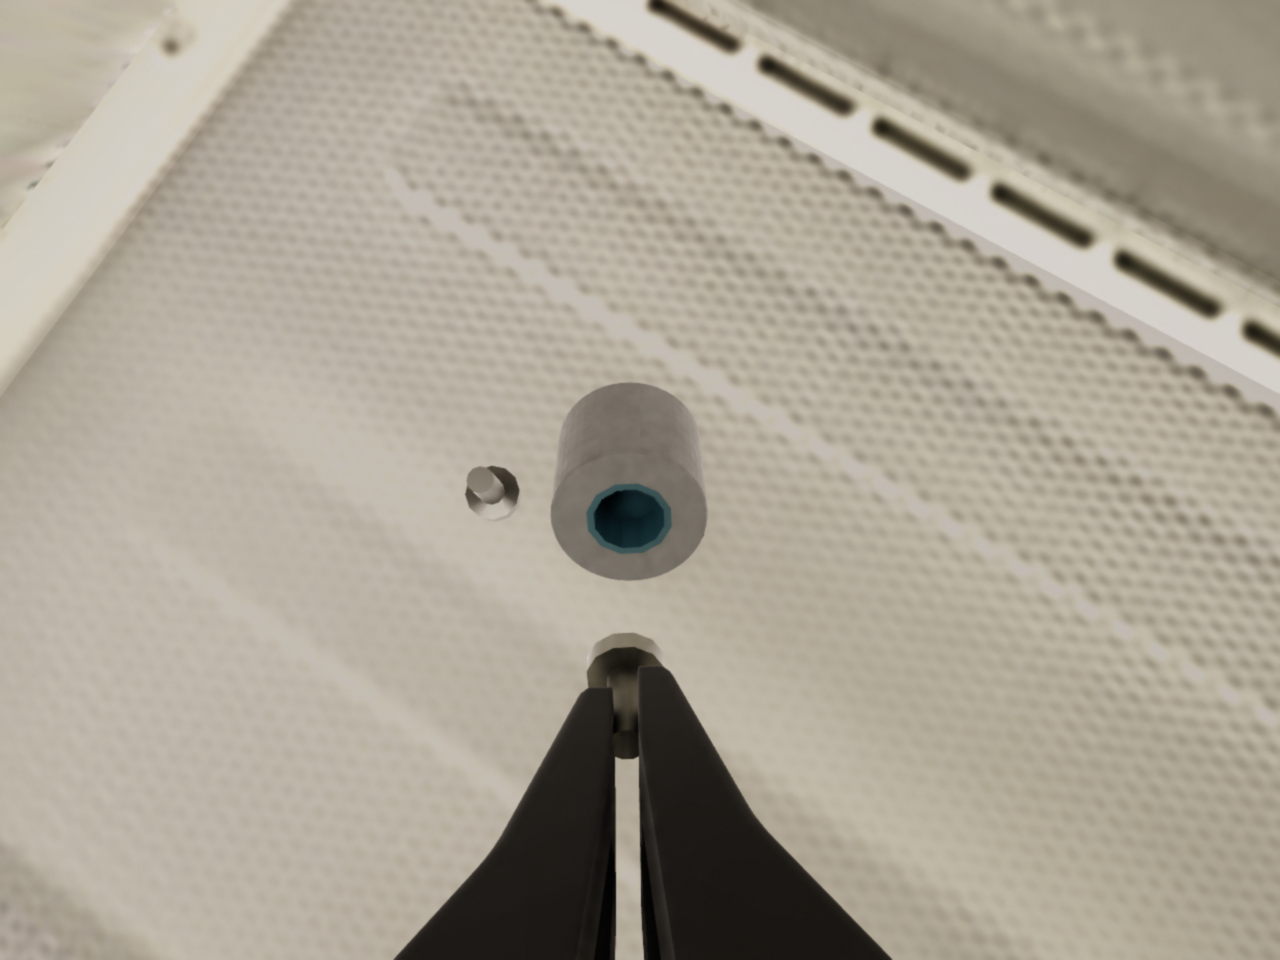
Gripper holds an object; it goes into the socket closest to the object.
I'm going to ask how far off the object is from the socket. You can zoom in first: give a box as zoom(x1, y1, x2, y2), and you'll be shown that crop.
zoom(410, 320, 880, 790)
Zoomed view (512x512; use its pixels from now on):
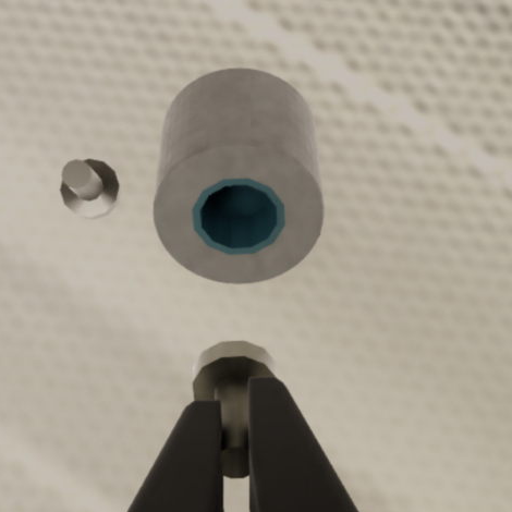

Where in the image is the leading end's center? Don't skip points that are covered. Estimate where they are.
(235, 373)

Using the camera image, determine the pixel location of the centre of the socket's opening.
(238, 217)

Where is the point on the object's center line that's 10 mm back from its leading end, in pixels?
(235, 440)

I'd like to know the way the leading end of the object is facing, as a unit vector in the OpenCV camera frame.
[-0.02, -0.52, 0.85]

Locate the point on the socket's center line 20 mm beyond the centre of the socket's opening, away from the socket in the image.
(238, 313)

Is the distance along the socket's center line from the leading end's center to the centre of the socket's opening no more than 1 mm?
No

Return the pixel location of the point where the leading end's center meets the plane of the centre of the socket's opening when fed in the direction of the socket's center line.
(236, 202)

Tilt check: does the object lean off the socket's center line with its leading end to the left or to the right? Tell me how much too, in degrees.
Left, 1°

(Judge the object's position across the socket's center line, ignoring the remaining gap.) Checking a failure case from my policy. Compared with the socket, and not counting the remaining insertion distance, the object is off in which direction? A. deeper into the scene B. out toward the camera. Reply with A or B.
B

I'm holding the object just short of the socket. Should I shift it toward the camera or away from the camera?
I should shift it away from the camera.
